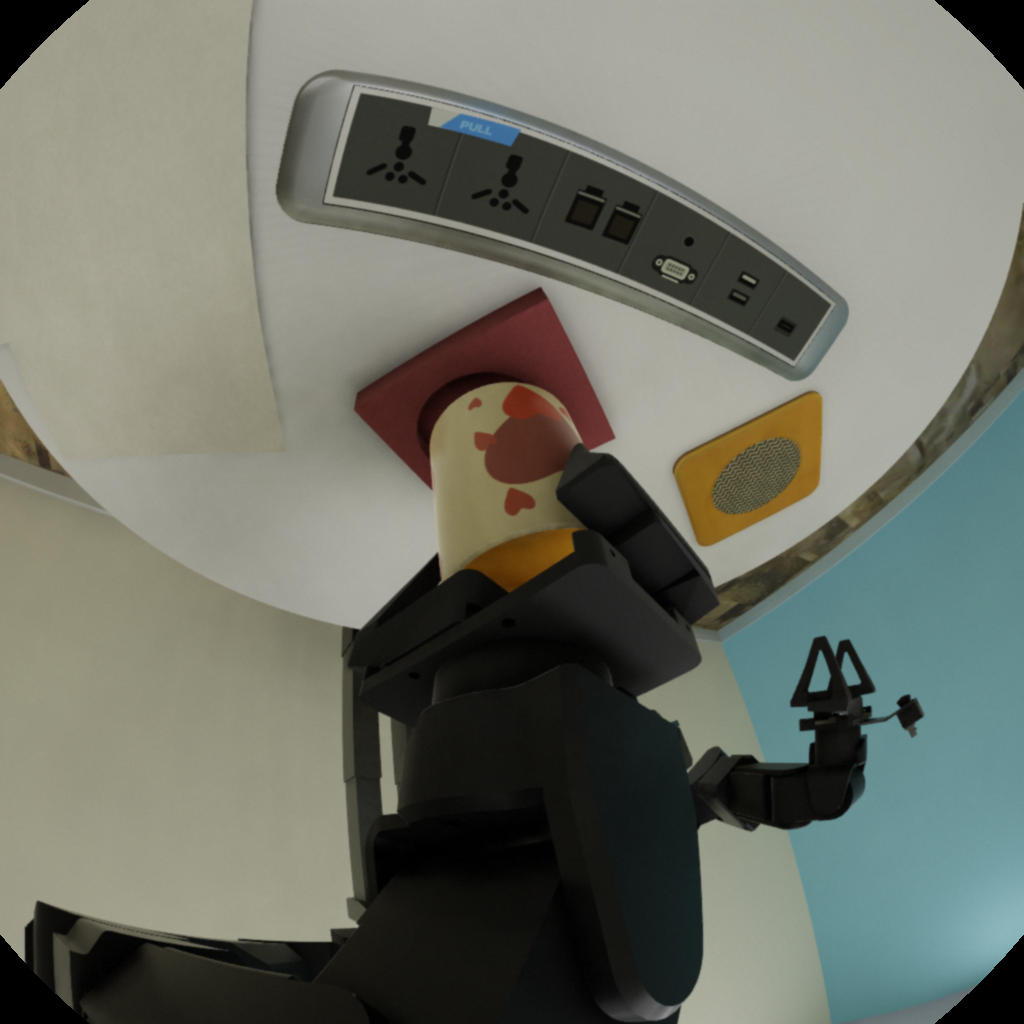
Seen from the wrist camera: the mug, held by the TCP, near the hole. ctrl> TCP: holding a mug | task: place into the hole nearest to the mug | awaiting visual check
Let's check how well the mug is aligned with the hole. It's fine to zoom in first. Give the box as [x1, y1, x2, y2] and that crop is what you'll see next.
[330, 300, 670, 640]
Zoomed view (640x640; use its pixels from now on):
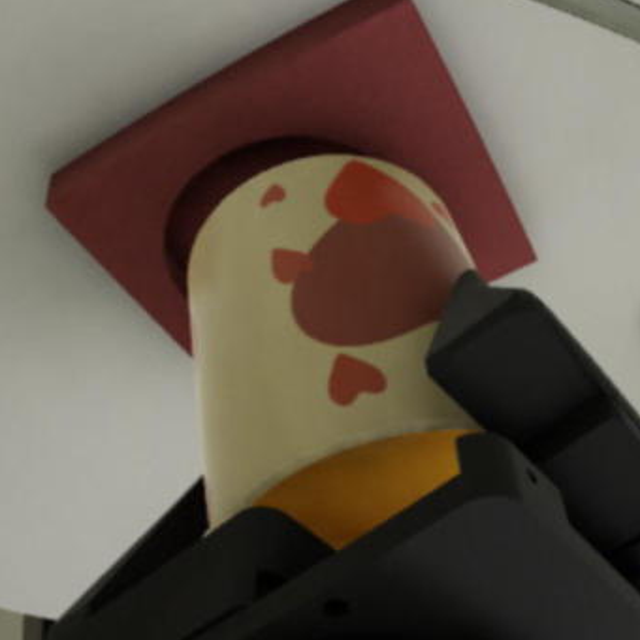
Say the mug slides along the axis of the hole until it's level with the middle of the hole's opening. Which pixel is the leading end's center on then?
(310, 212)
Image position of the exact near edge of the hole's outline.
(264, 139)
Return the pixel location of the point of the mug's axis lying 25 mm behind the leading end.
(338, 321)
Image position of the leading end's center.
(322, 264)
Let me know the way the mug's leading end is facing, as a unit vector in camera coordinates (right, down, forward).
[-0.19, -0.74, 0.65]
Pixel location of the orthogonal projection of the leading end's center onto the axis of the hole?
(297, 296)
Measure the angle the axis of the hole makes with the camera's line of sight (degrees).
38
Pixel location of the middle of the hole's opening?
(287, 242)
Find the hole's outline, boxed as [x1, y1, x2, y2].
[163, 135, 408, 333]
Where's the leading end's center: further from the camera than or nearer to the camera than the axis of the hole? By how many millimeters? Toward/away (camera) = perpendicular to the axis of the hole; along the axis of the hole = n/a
10.2 mm nearer
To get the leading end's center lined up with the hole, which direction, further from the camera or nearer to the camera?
further
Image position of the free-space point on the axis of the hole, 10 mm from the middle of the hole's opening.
(290, 261)
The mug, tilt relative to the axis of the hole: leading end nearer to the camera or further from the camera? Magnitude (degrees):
1° nearer
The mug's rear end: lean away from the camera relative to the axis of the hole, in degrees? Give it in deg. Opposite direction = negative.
1
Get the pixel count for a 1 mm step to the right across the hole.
3.1
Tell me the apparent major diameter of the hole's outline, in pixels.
248
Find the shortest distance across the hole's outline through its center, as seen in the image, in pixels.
194
